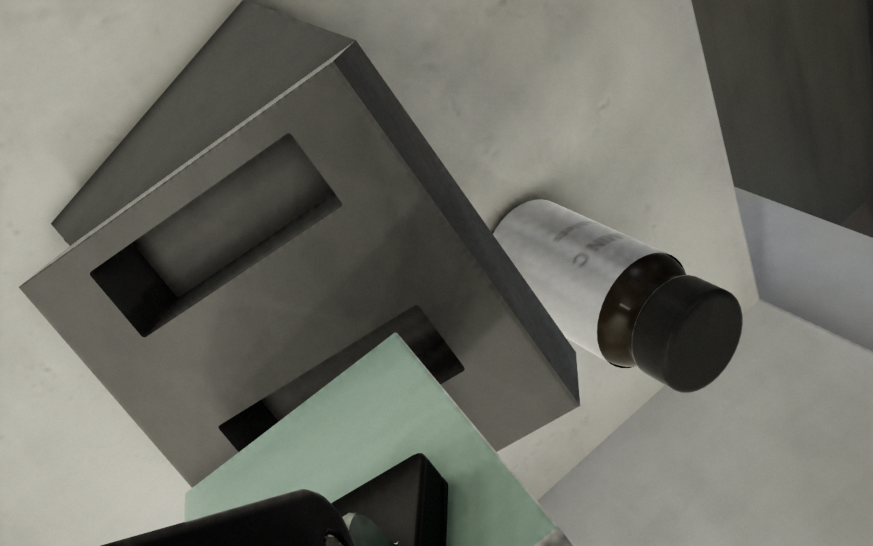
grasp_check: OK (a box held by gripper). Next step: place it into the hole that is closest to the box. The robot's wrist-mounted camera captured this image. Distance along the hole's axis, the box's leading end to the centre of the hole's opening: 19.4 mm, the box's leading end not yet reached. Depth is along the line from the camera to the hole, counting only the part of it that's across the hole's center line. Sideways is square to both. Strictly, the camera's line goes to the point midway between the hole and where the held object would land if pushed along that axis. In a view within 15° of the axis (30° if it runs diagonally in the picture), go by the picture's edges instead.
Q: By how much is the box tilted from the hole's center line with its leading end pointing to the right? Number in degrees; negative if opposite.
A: -13
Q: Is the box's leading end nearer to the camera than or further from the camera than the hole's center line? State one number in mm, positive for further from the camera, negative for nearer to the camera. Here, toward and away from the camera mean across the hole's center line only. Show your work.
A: Leading end at (314, 441), hole at (338, 398)
Gap along the axis ≈ 19.4 mm
Pushed straight in, it lands at (329, 403)
Its miss has a component of 7.7 px further from the camera
Scale that way ≈ 3.3 px/mm
Offset = 7.7 / 3.3 = 2.3 mm
Answer: 2.3
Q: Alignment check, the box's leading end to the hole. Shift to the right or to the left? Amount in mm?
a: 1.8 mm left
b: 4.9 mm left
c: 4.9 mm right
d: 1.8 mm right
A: d
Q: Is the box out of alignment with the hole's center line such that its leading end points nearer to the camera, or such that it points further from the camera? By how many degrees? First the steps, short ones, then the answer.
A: Leading end at (314, 441)
30 mm back along its center line: (329, 485)
If it were straight, that would be at (287, 511)
The difference has a component of 33.0 px nearer to the camera
At about 3.8 px/mm, that's 33.0 / 3.8 = 8.7 mm
Its rear end leans asin(8.7 / 30) = 17° that way, so its leading end points further from the camera
Answer: 17 degrees further
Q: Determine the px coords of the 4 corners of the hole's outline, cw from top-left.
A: (217, 426), (416, 303), (466, 369), (267, 486)
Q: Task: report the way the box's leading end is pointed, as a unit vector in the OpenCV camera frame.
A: [-0.22, -0.17, 0.96]
